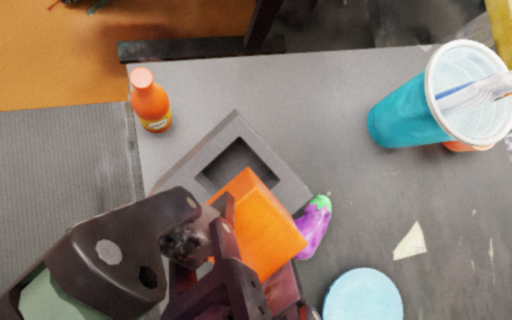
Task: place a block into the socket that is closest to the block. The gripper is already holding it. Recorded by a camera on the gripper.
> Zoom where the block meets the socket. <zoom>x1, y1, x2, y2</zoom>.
<zoom>100, 70, 330, 300</zoom>
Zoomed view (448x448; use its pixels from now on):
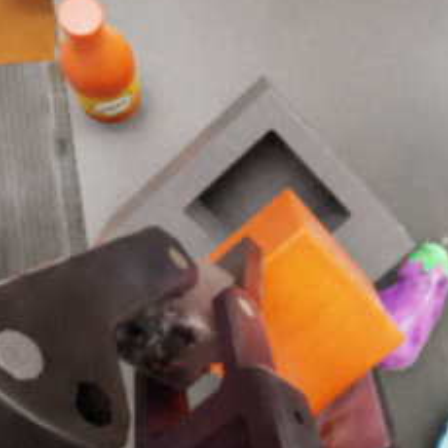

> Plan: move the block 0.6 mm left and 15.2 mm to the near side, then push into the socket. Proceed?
Not yet. Swing the block's rear end 3° to the far side, pivoting on its leading end. Turn it 2° counterclockwise, as seen from its rear end. Then make that move, and slide it straight in.

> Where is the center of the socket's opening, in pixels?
(269, 212)

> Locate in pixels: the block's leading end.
(281, 276)

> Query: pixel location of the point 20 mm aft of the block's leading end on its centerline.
(286, 300)

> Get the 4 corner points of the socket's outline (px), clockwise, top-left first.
(181, 210), (271, 127), (353, 214), (266, 290)

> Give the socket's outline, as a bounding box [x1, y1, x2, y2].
[181, 127, 353, 290]

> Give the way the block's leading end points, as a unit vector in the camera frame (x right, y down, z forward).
[-0.12, -0.22, 0.97]

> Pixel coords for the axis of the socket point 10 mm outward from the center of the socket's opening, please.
(270, 221)

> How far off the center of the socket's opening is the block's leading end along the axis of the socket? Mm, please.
25.6 mm

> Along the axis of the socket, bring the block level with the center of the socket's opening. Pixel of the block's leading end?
(276, 248)

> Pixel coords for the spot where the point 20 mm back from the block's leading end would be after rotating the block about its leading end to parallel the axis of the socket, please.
(286, 303)
